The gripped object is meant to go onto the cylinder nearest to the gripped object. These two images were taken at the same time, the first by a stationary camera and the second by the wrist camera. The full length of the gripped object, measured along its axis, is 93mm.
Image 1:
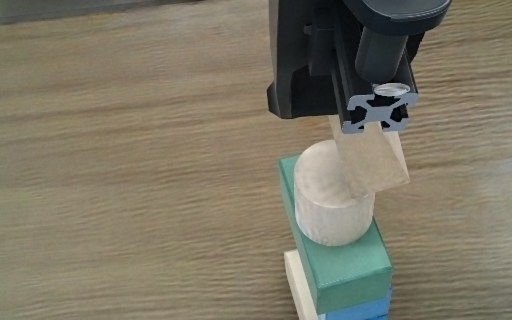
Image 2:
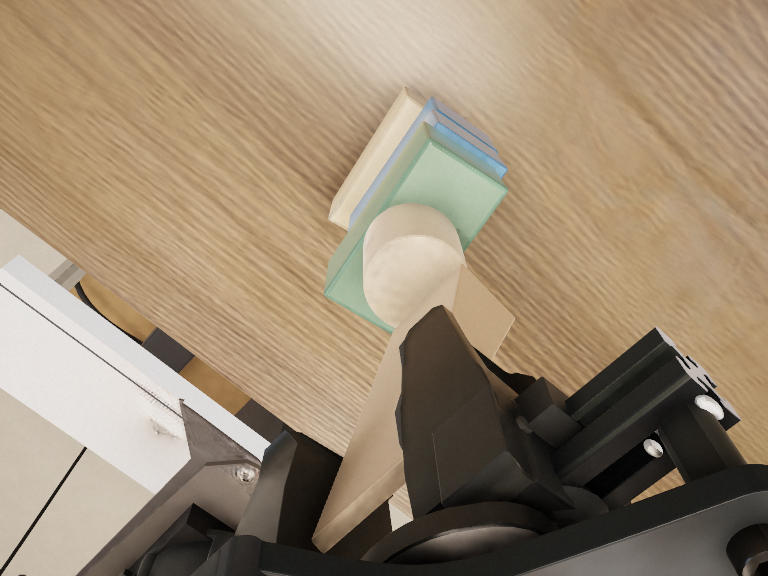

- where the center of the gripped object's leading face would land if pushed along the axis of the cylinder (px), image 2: [449, 312]
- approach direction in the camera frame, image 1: [0.09, 0.55, 0.83]
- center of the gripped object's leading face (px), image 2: [451, 321]
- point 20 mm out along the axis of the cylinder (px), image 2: [420, 315]
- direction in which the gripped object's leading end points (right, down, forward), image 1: [0.35, 0.45, 0.82]
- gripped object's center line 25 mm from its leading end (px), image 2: [436, 351]
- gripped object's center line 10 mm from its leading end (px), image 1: [365, 144]
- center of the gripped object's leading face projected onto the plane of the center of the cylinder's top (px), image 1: [369, 167]

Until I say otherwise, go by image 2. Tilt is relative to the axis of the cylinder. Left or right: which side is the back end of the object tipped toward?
Left

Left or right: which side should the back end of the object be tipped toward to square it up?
Right
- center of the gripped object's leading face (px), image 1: [371, 158]

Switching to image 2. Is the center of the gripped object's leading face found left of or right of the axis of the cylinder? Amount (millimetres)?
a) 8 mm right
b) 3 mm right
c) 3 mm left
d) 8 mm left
a

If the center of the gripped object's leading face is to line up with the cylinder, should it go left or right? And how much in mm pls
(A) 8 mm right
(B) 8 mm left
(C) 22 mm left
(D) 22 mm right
B
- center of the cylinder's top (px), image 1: [335, 171]

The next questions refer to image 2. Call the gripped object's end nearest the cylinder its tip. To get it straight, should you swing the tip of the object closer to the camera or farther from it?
closer
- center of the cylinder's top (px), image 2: [416, 285]
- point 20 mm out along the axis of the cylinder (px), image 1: [336, 138]

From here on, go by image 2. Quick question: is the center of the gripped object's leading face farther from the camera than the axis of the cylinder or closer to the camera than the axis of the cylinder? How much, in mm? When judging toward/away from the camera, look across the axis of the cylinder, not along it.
10 mm farther

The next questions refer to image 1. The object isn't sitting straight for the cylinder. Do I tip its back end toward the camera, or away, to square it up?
Away

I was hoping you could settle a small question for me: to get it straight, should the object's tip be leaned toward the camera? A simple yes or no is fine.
Yes
